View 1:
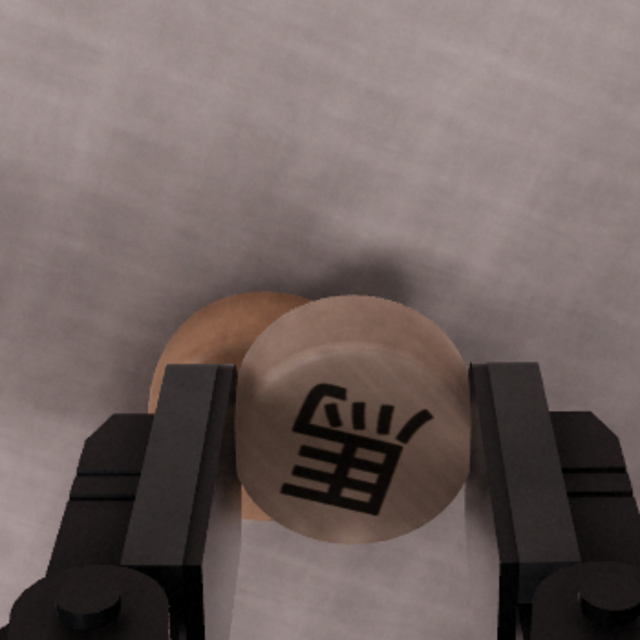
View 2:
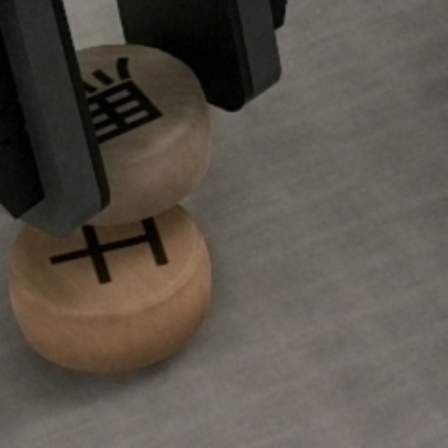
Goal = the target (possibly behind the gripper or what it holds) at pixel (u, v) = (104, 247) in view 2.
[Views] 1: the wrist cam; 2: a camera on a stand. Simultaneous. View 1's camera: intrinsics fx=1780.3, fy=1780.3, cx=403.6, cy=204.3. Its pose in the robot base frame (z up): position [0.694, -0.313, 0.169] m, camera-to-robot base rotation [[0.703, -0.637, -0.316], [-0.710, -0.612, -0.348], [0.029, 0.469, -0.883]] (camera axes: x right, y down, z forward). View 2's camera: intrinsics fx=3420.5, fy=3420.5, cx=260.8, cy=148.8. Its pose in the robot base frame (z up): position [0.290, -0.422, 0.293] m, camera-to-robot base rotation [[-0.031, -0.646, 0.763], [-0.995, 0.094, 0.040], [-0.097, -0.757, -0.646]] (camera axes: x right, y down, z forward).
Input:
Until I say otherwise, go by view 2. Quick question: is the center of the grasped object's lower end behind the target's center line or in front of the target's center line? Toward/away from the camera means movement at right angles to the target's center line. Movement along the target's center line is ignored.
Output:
behind
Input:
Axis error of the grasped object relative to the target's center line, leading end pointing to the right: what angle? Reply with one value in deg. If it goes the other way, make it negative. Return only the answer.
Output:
+1
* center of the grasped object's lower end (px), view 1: x=353, y=392
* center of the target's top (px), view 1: x=262, y=434
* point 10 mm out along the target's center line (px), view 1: x=258, y=491
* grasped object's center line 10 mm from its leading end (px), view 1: x=353, y=447
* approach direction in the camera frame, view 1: [-0.03, -0.47, 0.88]
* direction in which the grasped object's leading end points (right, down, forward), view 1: [-0.03, -0.46, 0.89]
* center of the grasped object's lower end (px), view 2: x=116, y=165
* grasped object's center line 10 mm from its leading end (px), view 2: x=105, y=104
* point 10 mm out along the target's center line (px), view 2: x=94, y=187
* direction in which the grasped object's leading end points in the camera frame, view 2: [0.11, 0.76, 0.64]
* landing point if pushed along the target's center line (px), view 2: x=119, y=183
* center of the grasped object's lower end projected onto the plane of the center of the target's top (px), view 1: x=353, y=376
